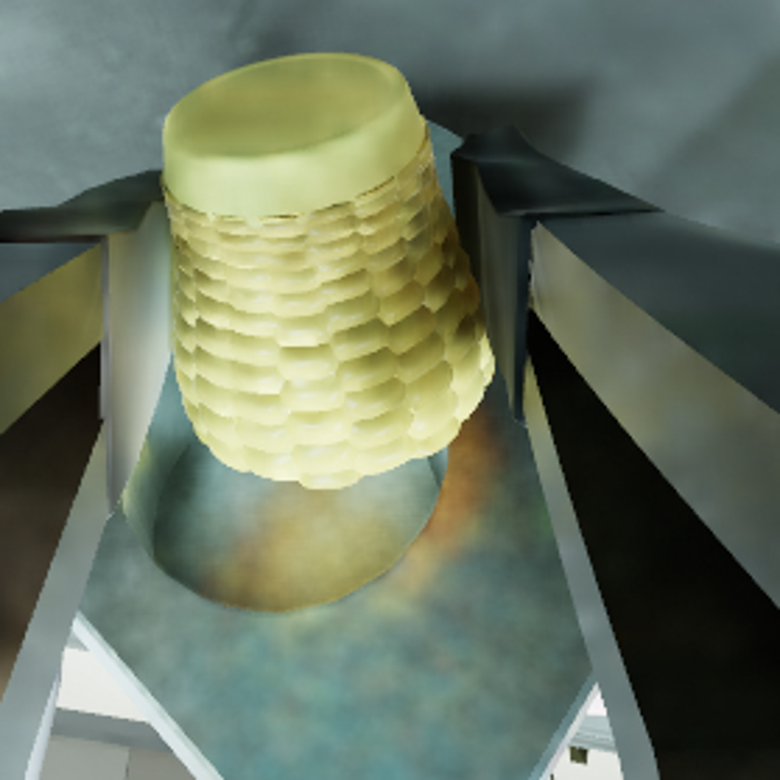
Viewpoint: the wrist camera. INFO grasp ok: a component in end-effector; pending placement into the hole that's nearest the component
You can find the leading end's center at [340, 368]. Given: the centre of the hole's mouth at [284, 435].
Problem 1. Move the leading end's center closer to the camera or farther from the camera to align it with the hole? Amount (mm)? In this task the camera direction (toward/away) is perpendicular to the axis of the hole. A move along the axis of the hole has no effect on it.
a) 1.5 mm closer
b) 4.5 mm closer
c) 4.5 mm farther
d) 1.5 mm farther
b
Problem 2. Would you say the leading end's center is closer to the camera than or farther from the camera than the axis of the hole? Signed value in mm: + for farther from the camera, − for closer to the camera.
4.5
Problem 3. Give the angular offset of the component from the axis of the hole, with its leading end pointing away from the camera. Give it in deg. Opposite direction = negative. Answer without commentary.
-17
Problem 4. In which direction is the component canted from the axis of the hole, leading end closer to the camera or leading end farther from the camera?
closer
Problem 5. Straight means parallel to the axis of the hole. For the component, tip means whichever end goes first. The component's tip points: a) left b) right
b
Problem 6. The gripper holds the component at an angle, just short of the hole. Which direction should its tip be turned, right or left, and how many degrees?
Left, 5 degrees
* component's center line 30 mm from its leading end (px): [297, 159]
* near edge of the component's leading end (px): [357, 491]
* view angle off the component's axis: 49°
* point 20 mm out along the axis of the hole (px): [268, 343]
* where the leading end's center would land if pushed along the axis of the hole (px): [342, 394]
